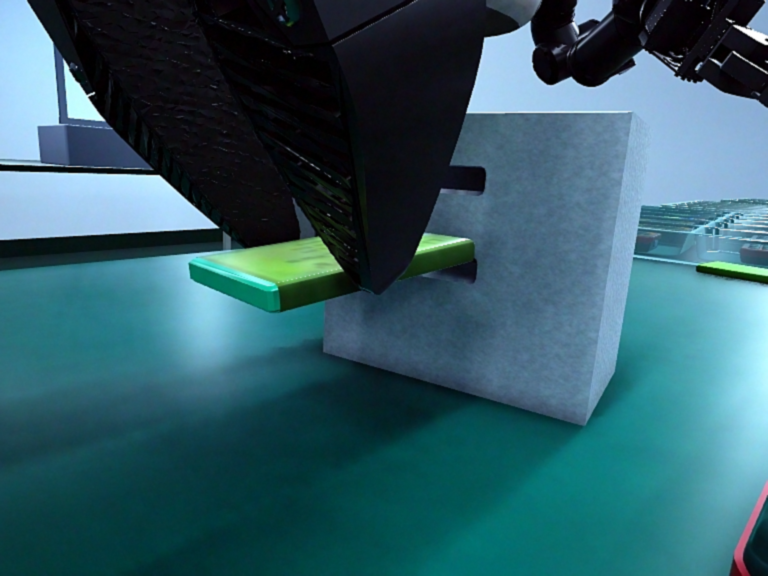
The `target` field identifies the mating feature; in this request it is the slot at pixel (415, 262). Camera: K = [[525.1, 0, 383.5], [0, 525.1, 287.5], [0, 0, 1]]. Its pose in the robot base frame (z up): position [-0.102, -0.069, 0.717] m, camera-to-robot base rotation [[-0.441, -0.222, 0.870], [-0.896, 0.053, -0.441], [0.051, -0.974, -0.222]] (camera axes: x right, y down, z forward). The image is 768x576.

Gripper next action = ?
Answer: Tilt the gripped battery's rear end 17° towards the camera, pivoting on its leading end. Move the gripped battery 5 mm down in the image and 8 mm away from the camera. Then guide it straight in.
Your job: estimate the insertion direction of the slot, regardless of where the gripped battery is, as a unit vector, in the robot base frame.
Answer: [0.53, -0.85, 0.00]
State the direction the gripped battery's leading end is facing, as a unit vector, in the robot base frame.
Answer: [0.28, -0.96, 0.09]
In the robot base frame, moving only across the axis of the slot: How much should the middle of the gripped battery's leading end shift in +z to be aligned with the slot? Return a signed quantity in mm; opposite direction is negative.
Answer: -7
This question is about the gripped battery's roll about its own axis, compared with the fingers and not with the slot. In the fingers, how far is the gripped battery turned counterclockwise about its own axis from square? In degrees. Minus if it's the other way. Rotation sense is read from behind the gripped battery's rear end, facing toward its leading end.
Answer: +1
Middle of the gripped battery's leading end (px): (423, 241)
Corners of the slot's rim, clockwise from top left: (361, 241), (478, 257), (475, 285), (360, 265)
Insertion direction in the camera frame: [0.53, -0.16, 0.83]
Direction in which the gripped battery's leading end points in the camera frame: [0.74, -0.20, 0.64]
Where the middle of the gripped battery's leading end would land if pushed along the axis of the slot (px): (435, 239)
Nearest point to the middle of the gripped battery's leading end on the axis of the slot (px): (403, 265)
